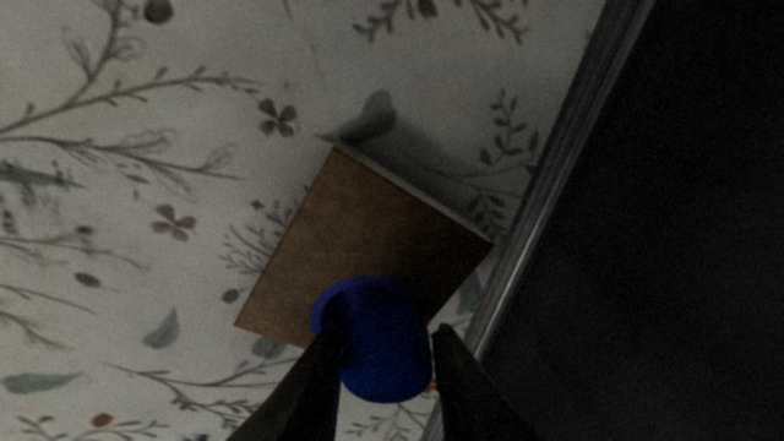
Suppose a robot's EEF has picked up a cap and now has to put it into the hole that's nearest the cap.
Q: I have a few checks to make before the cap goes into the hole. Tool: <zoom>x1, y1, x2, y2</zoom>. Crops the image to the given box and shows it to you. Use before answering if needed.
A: <zoom>270, 200, 490, 420</zoom>
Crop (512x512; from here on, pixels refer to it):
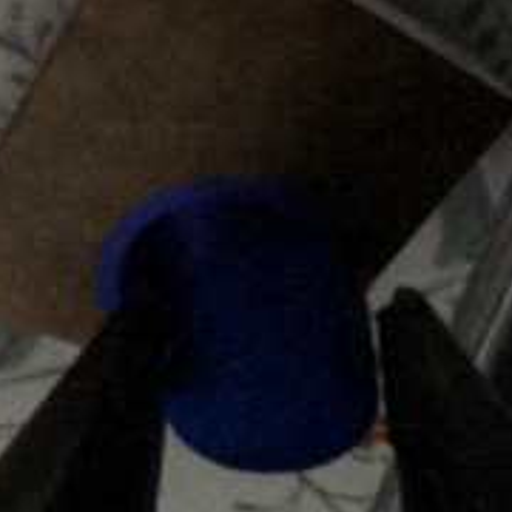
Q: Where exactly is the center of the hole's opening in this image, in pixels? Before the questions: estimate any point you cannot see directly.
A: (218, 277)
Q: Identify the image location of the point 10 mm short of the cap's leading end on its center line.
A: (272, 368)
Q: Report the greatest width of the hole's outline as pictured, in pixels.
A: 198
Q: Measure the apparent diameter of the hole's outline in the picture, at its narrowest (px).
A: 149
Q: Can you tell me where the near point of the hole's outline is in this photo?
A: (208, 197)
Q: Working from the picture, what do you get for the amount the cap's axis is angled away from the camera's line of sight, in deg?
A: 51
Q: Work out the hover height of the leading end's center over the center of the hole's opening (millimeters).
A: 5.1
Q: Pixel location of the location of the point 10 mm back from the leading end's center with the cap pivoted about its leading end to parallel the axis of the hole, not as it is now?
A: (281, 364)
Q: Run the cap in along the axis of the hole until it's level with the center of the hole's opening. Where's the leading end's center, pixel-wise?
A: (269, 285)
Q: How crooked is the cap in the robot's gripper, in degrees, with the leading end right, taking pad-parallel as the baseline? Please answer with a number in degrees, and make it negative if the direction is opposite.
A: -1
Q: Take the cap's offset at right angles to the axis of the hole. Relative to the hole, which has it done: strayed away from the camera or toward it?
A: away
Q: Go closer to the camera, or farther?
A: Closer.
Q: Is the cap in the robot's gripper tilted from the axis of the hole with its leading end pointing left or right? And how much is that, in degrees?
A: 7 degrees right
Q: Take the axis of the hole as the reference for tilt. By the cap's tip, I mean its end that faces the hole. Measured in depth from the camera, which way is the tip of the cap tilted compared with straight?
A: Toward the camera
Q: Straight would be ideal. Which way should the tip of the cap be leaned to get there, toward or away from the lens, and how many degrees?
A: Away from the lens, 4°
